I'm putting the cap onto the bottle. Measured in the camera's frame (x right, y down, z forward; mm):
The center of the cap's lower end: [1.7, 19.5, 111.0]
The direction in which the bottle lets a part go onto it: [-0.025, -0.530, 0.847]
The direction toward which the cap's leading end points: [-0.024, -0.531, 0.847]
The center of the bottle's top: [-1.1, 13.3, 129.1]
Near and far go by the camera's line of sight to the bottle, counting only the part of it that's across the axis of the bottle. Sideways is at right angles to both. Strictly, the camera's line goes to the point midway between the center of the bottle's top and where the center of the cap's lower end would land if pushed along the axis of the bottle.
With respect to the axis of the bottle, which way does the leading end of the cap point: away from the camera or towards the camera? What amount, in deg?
0°
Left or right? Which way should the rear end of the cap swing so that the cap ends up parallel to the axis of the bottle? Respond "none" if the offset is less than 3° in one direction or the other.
none
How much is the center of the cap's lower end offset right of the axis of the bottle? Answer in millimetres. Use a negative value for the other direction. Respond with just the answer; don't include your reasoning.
2.4
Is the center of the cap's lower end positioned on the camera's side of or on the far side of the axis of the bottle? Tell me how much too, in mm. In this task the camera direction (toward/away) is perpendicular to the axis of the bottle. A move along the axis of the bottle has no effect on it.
camera's side, 4.3 mm
